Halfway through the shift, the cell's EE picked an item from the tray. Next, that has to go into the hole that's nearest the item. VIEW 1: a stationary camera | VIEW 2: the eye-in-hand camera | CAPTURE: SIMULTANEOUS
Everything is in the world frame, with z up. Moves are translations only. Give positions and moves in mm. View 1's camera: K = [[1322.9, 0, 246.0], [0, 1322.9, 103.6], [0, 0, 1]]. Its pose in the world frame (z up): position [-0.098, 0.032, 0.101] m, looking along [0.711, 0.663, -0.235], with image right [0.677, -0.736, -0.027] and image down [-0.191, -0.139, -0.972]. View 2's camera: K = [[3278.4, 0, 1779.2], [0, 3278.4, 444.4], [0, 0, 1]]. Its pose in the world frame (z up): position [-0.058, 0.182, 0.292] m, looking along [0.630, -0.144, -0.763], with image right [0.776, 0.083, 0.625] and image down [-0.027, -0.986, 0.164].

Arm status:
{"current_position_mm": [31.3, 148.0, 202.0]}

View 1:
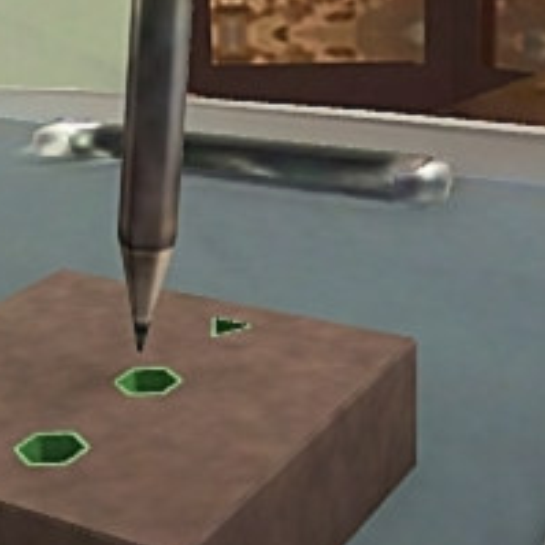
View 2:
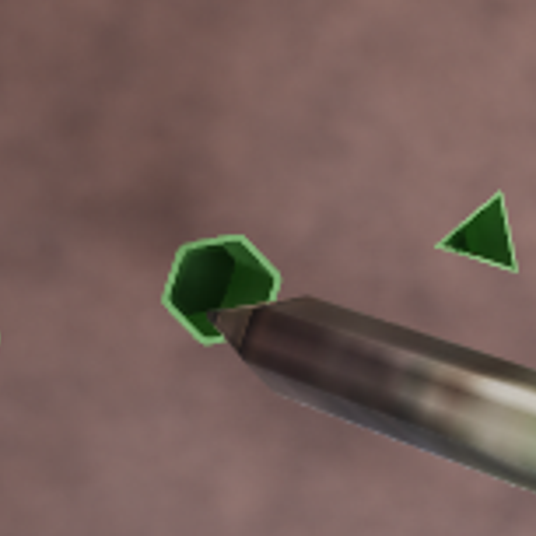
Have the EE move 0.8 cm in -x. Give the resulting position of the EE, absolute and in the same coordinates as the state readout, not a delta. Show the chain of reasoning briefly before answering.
Now at [31.3, 148.0, 202.0]
Move by [-8.0, 0.0, 0.0]
x: 31.3 - 8.0 = 23.3
y: 148.0 + 0.0 = 148.0
z: 202.0 + 0.0 = 202.0
Answer: [23.3, 148.0, 202.0]

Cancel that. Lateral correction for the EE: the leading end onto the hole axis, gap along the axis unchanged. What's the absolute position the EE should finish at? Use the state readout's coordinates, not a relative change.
[33.5, 149.2, 202.0]
